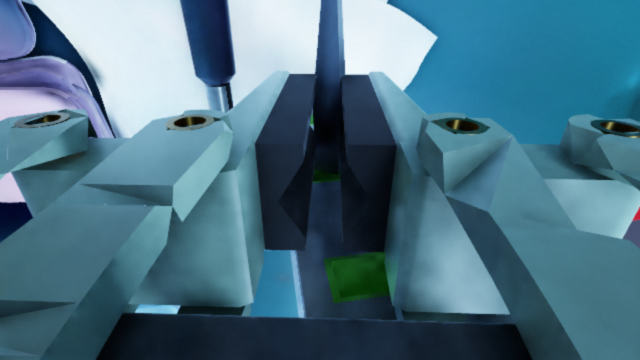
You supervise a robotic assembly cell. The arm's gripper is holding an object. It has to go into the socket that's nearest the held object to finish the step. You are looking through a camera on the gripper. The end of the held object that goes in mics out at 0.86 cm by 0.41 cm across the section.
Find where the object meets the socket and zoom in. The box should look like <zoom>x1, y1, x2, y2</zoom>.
<zoom>250, 50, 410, 210</zoom>
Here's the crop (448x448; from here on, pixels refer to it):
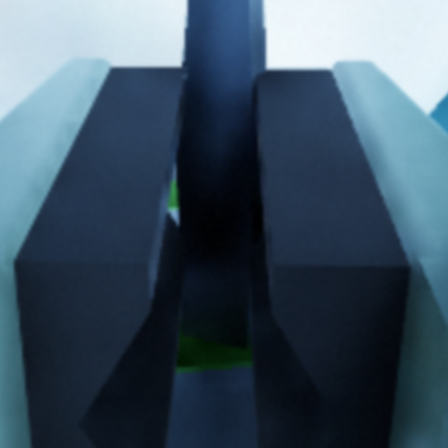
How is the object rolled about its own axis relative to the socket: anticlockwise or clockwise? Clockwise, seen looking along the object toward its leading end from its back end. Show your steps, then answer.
Across its leading end, its midline runs from (190, 328) to (254, 343)
Matched to the socket, that would run from (186, 338) to (257, 333)
So it's rolled about 37° clockwise
Final answer: clockwise
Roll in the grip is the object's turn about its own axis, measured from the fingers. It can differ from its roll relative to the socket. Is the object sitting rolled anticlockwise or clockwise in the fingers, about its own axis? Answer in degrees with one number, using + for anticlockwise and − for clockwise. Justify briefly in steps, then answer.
Across its leading end, its midline runs from (190, 328) to (254, 343)
Square in the fingers, that would run from (186, 335) to (258, 336)
So it's rolled about 26° clockwise
Final answer: -26
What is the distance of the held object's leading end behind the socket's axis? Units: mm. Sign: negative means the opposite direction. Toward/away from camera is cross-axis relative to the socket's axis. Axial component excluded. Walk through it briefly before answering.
Leading end at (222, 335), socket at (226, 339)
Gap along the axis ≈ 0.7 mm
Pushed straight in, it lands at (222, 341)
Its miss has a component of 1.8 px toward the viewer
Scale that way ≈ 4.51 px/mm
Offset = 1.8 / 4.51 = 0.4 mm
Final answer: -0.4
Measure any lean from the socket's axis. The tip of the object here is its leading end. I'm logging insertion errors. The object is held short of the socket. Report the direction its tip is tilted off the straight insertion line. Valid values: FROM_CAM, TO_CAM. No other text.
TO_CAM
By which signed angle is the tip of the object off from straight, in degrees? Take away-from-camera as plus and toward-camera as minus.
-5°
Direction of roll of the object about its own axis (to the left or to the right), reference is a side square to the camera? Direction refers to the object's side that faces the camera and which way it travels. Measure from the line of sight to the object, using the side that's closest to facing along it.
left
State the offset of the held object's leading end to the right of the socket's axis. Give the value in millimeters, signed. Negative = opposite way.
-0.5
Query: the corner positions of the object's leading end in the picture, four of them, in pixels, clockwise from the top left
(182, 335), (198, 322), (262, 336), (247, 350)
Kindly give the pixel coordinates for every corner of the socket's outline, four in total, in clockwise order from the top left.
(157, 323), (279, 312), (300, 356), (169, 368)
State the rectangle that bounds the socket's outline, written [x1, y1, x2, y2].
[157, 312, 300, 368]
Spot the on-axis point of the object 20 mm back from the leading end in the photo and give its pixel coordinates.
(224, 161)
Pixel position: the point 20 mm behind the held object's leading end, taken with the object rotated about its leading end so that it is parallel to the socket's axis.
(223, 166)
